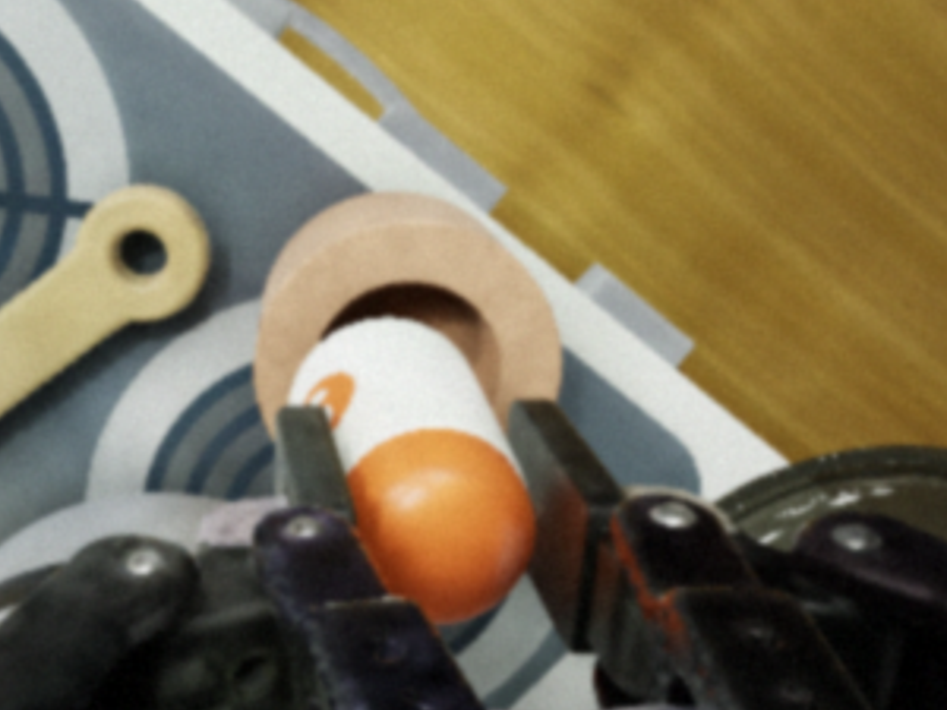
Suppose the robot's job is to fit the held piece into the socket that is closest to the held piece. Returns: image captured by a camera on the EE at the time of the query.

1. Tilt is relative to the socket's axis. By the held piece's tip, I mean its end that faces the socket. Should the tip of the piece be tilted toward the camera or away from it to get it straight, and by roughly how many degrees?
Away from the camera, 3.4°
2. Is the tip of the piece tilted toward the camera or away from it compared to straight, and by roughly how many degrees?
Toward the camera, 3.4°
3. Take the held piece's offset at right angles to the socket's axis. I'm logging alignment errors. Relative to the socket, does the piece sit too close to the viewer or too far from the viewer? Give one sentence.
It sits too far from the viewer.
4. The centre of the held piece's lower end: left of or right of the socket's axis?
Left
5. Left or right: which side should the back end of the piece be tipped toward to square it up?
Left
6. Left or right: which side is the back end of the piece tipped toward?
Right
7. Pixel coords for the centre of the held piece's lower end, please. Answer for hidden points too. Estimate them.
[380, 404]
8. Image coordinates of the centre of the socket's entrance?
[406, 372]
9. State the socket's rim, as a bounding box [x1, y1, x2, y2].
[313, 281, 500, 459]
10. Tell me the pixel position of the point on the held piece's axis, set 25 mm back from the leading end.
[404, 459]
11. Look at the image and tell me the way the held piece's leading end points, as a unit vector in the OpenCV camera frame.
[-0.03, -0.33, 0.94]
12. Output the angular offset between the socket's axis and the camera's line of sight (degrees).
18.3
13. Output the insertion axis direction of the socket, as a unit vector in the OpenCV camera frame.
[0.06, -0.29, 0.95]
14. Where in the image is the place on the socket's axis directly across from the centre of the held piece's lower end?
[410, 385]
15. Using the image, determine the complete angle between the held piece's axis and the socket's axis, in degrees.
5.3
